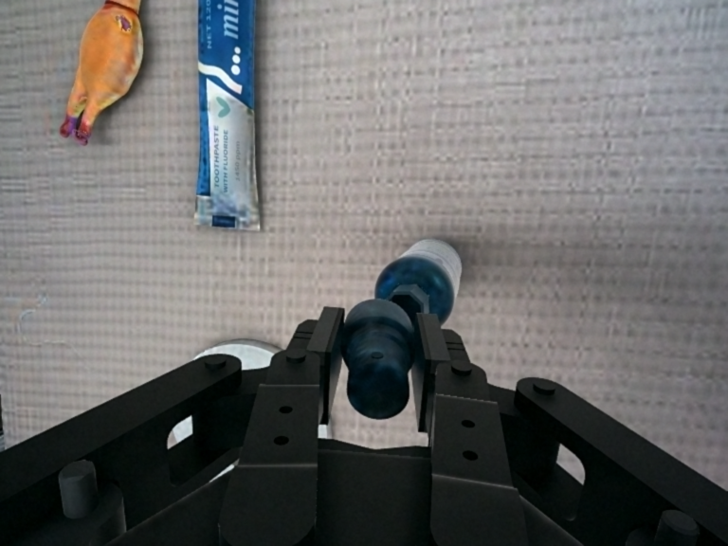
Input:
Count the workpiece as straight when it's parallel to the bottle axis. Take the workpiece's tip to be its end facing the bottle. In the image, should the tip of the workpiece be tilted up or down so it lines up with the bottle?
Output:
down
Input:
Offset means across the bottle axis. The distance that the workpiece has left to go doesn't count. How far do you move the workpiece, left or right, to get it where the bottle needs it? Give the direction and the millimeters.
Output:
4.0 mm right
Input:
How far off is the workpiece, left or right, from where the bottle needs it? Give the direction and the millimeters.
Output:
4.0 mm left
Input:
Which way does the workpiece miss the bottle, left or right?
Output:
left
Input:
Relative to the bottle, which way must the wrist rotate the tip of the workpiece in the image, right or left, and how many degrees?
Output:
Right, 10.4 degrees
